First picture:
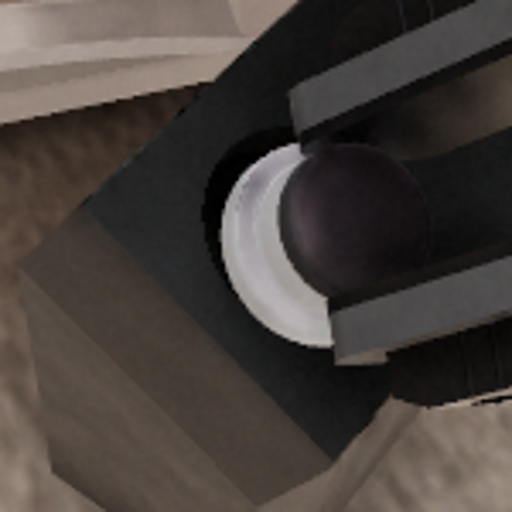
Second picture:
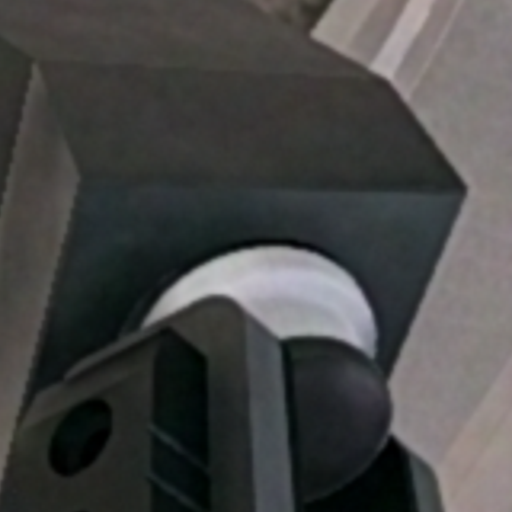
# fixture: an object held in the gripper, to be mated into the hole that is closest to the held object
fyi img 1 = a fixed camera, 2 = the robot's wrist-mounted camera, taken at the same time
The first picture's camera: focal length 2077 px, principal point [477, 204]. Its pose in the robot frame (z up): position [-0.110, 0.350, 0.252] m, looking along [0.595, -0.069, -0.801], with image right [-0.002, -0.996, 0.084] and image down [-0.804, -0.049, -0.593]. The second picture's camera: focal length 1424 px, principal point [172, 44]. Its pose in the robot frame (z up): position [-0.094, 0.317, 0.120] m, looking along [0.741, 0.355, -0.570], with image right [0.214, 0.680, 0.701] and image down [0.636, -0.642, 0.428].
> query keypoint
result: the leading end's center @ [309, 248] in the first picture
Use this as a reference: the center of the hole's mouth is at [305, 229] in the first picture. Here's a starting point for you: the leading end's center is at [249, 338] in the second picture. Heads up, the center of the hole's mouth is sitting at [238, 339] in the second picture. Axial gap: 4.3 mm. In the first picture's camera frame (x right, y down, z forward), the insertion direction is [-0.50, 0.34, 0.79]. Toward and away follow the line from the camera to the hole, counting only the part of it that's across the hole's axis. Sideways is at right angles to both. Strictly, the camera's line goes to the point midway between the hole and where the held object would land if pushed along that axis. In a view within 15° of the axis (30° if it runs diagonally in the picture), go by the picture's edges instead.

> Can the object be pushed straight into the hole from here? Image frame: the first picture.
No. Swing the object's tail end 4 deg up in the image, pivoting on its leading end. Move the object 2.1 mm up in the image and 3.9 mm away from the camera. Then push it straight in.
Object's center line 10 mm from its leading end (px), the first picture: [352, 226]
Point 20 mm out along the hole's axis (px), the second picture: [309, 495]
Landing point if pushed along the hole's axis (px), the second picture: [235, 308]
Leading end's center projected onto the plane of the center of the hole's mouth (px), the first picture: [293, 260]
